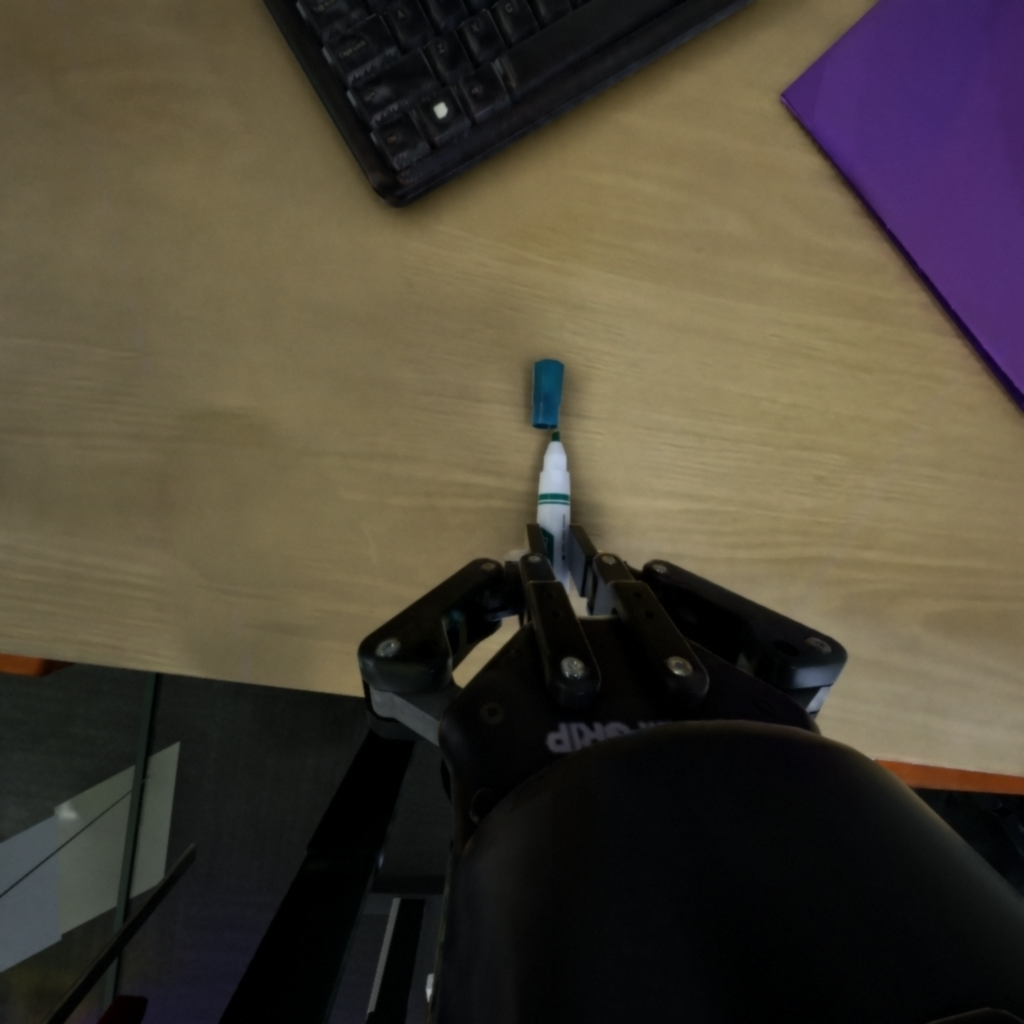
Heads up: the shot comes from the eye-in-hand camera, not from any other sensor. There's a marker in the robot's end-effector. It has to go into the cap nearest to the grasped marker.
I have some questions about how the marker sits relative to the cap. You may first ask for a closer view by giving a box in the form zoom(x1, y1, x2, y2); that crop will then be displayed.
zoom(500, 390, 600, 490)
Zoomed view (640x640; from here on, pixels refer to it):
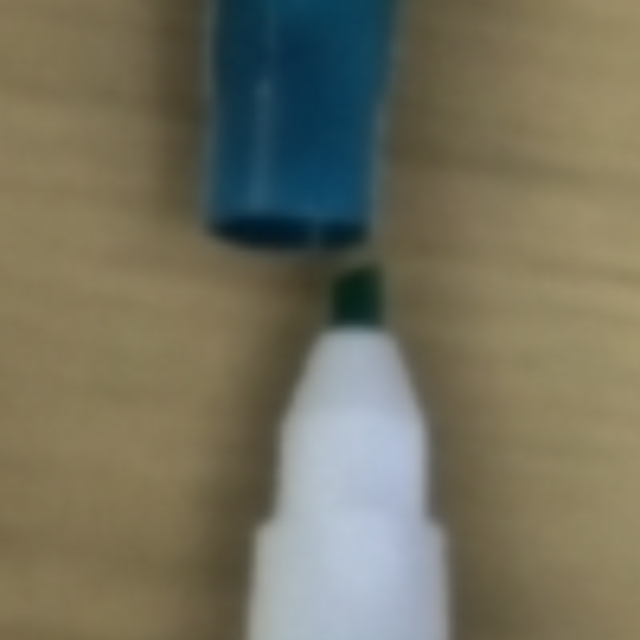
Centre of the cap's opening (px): (288,233)
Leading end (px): (362,260)
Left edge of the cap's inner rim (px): (211,231)
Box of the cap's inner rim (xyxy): [211, 214, 364, 251]
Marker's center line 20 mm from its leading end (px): (355,484)
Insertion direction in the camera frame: [0.06, -1.00, -0.03]
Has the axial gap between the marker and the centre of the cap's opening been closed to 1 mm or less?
Yes
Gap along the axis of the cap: 1 mm
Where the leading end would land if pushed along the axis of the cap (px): (362,249)
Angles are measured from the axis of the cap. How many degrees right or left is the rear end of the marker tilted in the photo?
2° right.
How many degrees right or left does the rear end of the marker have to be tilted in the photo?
2° left.
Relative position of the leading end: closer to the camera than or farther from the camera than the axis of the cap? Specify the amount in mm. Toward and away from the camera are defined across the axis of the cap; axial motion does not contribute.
Unclear from this view: probably between 1 mm closer and 9 mm farther. I'd look again from closer, or from another side.
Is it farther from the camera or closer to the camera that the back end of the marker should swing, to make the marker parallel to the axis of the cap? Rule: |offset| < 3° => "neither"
Farther
